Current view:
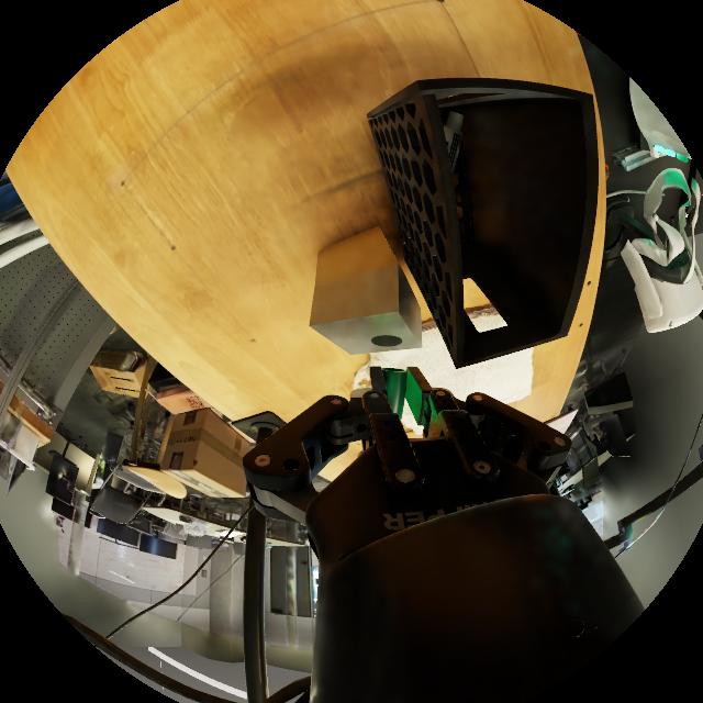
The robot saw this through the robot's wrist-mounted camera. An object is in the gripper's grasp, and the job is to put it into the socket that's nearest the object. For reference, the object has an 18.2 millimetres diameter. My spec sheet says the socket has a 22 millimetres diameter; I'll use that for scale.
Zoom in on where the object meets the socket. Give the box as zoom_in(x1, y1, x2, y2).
zoom_in(350, 290, 490, 430)
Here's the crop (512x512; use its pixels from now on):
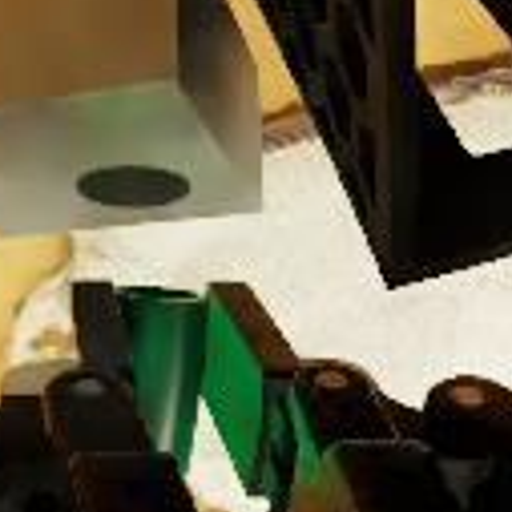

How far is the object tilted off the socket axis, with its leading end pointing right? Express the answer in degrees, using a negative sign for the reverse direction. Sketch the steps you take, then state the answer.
Leading end at [159, 292]
20 mm back along its center line: [148, 403]
If it were straight, that would be at [156, 406]
The difference has a component of 7.1 px left
At about 5.74 px/mm, that's 7.1 / 5.74 = 1.2 mm
Its back end leans asin(1.2 / 20) = 3° that way, so its leading end points right
Answer: +3

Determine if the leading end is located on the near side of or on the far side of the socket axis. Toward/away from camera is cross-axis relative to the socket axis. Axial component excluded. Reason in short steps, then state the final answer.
Leading end at [159, 292], socket at [133, 188]
Gap along the axis ≈ 22.7 mm
Pushed straight in, it lands at [160, 172]
Its miss has a component of 16.0 px to the near side
Scale that way ≈ 2.03 px/mm
Offset = 16.0 / 2.03 = 7.9 mm
Answer: Near side

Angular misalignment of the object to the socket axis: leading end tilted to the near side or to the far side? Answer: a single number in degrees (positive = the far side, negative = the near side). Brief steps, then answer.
If it were straight, the object would be seen about 74° from end-on
It's seen about 98° from end-on
Its back end leans 98 - 74 = 24° to the far side, so its leading end points to the near side
Answer: -24

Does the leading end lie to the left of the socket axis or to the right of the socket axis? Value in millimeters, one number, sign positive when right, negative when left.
+5.0

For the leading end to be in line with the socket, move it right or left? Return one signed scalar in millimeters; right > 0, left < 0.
-5.0
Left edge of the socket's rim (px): [75, 187]
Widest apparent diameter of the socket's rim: 115 px
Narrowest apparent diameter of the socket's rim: 42 px
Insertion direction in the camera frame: [0.06, -0.94, 0.33]
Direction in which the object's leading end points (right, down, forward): [0.07, -0.99, -0.08]
